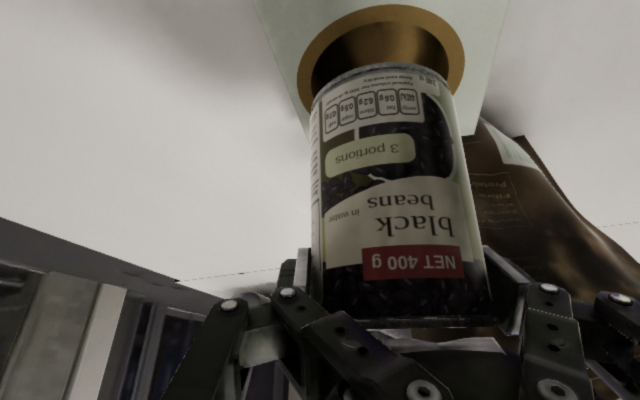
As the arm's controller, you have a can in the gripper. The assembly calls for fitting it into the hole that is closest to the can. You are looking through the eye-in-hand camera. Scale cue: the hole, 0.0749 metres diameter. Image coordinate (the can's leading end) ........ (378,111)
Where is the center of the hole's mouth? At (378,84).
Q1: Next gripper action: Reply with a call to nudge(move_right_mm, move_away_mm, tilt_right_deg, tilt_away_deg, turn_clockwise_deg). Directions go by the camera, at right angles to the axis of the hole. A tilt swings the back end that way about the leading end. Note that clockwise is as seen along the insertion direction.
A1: nudge(1.1, 0.6, 1, -9, 0)
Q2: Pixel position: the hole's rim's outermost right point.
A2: (448,72)
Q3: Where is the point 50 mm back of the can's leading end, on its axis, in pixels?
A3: (387,199)
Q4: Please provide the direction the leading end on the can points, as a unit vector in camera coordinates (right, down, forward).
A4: [-0.02, -0.94, 0.35]
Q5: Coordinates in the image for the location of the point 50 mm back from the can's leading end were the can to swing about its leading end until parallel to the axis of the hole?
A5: (387,193)
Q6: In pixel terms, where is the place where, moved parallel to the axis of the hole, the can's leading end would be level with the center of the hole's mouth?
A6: (375,84)
